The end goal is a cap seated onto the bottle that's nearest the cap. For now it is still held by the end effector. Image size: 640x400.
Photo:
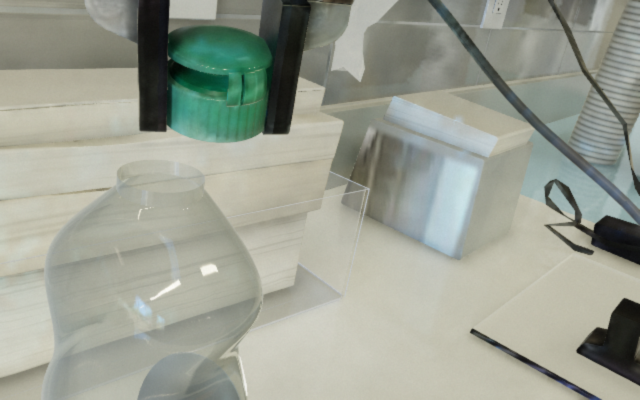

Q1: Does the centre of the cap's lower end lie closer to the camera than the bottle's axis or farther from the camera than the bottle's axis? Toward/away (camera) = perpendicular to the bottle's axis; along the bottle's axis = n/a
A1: Farther

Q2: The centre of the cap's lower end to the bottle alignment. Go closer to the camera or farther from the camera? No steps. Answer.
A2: Closer

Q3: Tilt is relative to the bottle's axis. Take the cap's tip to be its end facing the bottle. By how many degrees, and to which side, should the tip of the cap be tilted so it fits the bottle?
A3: 2° to the left

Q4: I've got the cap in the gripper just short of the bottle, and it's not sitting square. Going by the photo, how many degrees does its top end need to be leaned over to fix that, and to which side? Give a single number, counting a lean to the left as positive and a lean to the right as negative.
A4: -2°

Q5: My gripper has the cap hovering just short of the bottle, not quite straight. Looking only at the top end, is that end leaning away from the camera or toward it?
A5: Toward the camera.
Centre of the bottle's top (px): (160, 189)
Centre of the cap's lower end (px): (214, 114)
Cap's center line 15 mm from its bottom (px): (218, 65)
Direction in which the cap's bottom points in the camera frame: [-0.17, 0.79, 0.58]
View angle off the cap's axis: 61°
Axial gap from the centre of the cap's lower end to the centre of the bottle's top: 20.2 mm
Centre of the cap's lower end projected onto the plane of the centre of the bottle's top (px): (208, 181)
